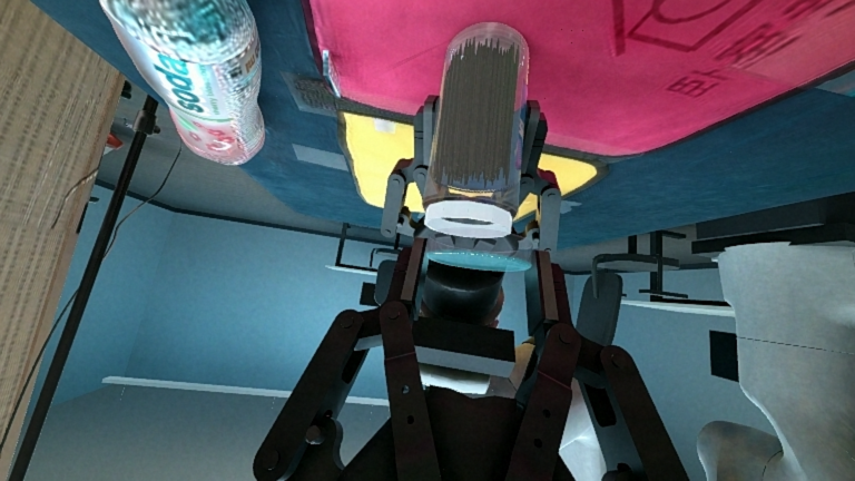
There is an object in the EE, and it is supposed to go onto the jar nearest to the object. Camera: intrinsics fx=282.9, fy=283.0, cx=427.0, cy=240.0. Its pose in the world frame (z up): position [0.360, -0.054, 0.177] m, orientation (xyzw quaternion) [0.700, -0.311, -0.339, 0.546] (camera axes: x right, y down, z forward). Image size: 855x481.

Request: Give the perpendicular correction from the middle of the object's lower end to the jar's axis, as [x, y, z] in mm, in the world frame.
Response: [-8.4, 2.3, 0.0]

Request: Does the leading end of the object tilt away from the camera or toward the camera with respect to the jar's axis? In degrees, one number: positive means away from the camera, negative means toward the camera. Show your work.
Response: If it were straight, the object would be seen about 79° from end-on
It's seen about 78° from end-on
Its back end leans 79 - 78 = 1° toward the camera, so its leading end points away from the camera
So: 1

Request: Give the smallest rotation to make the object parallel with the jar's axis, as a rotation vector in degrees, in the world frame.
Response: [1, -1, 0]

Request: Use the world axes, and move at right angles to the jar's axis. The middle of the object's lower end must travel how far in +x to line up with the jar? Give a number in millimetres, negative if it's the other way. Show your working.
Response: Move right ≈ -7.5 mm, along [0.68, -0.73, 0.00]
Move away from the camera ≈ 4.5 mm, along [-0.73, -0.68, 0.00]
x: -7.5 × 0.68 + 4.5 × -0.73 = -8.4 mm
So: -8.4

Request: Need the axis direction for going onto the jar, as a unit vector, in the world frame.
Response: [0.00, 0.00, -1.00]
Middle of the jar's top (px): (466, 228)
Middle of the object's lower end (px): (478, 241)
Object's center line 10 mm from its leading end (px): (477, 259)
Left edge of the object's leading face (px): (429, 236)
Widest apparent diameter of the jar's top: 86 px
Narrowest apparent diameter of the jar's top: 20 px
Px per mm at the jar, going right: 1.8
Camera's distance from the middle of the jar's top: 16.1 cm
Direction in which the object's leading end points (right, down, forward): [0.13, -0.97, 0.20]
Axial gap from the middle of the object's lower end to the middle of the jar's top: 7.1 mm
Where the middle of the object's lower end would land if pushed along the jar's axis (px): (480, 228)
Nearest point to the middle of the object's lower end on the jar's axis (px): (465, 241)
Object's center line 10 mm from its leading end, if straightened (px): (477, 259)
